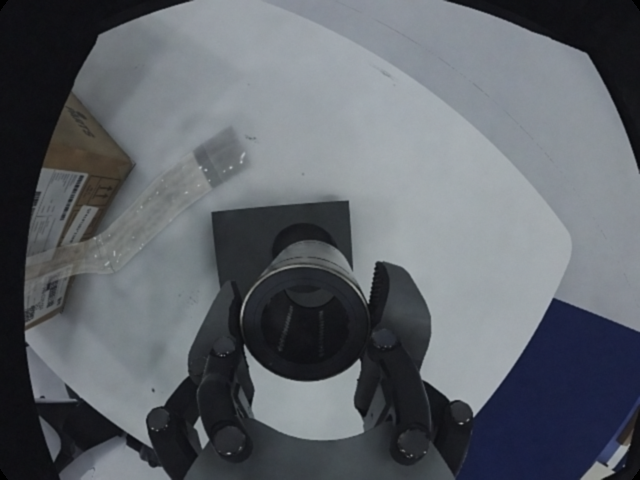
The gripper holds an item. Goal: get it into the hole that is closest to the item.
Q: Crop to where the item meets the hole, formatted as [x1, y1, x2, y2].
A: [230, 180, 410, 360]
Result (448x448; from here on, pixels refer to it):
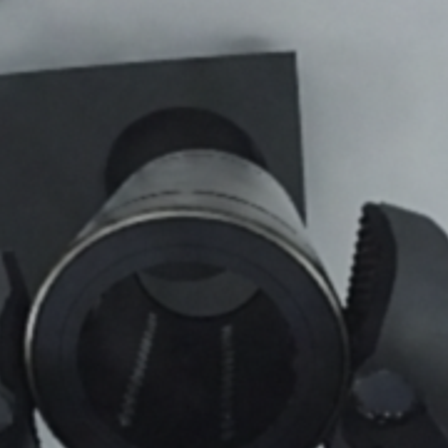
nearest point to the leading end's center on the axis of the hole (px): (185,228)
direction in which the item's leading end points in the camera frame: [0.00, -0.12, 0.99]
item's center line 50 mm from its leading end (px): (191,323)
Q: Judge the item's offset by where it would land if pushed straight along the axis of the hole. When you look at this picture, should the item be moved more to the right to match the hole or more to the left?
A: left
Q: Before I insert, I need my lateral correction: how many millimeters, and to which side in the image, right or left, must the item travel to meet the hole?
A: 3.9 mm, left
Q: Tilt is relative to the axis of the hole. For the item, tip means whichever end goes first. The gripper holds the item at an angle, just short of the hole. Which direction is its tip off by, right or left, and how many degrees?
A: Right, 4 degrees
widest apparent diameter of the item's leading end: 204 px
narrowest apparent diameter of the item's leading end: 195 px
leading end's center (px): (201,250)
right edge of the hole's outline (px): (272,195)
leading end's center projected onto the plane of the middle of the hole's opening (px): (195,214)
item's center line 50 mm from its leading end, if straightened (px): (211,320)
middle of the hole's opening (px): (183,196)
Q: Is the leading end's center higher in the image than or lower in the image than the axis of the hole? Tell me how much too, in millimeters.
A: lower, 5.8 mm
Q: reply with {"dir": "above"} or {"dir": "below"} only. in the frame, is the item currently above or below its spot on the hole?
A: {"dir": "below"}
